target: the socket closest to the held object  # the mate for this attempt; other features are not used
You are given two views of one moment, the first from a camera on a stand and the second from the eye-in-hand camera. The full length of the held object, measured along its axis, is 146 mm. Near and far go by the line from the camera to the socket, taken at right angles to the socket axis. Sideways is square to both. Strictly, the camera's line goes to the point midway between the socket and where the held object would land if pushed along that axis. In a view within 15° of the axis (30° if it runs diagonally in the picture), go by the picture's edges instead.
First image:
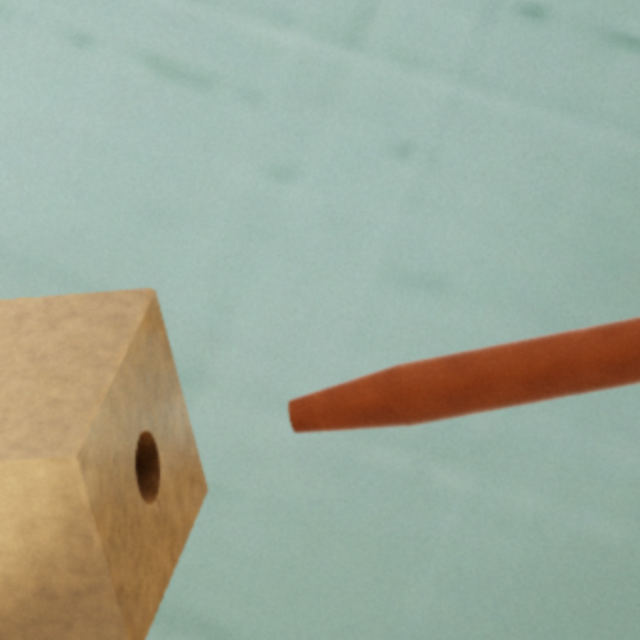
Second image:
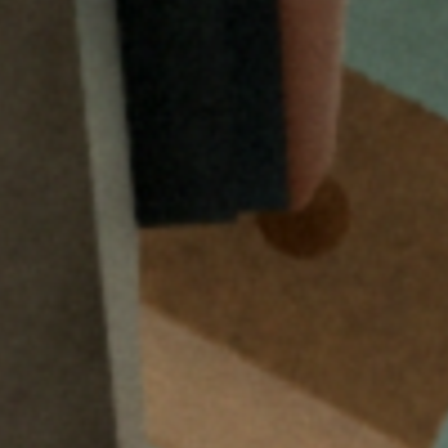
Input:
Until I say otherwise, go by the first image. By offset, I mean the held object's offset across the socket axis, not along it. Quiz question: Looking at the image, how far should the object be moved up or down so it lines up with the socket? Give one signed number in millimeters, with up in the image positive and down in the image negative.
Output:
-4.2 mm

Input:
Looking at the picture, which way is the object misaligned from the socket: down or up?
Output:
Up

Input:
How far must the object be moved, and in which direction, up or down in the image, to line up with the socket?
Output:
4.2 mm down

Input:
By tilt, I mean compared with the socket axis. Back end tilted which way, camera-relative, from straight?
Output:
Away from the camera.

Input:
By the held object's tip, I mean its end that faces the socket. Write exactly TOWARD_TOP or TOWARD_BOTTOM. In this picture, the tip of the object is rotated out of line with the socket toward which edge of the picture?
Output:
TOWARD_BOTTOM
